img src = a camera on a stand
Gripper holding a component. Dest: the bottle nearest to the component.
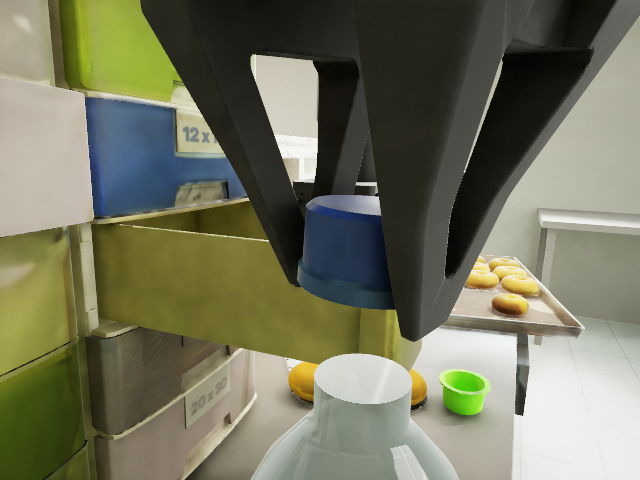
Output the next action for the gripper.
Swing the component's back end 3.2° left, pivoting on its bottom. Then slide it straight on.
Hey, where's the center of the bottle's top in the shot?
[362, 376]
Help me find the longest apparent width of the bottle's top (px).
98
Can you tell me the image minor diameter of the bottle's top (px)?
50
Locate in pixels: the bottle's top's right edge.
[412, 380]
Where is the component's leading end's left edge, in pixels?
[298, 274]
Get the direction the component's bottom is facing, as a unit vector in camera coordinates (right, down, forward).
[-0.07, 0.97, 0.24]
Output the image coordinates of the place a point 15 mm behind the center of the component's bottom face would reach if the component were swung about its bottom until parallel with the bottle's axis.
[369, 223]
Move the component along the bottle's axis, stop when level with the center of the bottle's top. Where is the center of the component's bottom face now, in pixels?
[362, 376]
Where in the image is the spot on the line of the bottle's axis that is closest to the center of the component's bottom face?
[366, 281]
